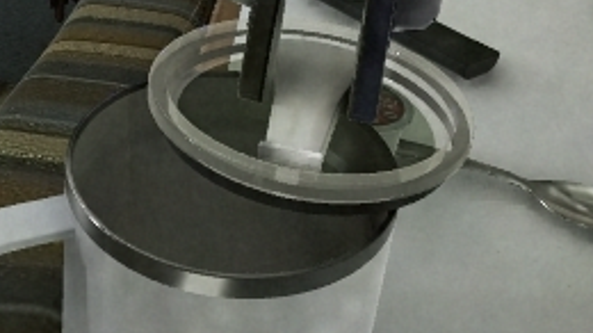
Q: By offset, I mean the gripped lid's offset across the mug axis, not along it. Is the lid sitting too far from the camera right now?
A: Yes
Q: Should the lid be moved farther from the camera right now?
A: No
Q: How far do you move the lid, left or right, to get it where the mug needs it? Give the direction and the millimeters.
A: 17.8 mm left
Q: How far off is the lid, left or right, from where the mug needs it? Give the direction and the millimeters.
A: 17.8 mm right
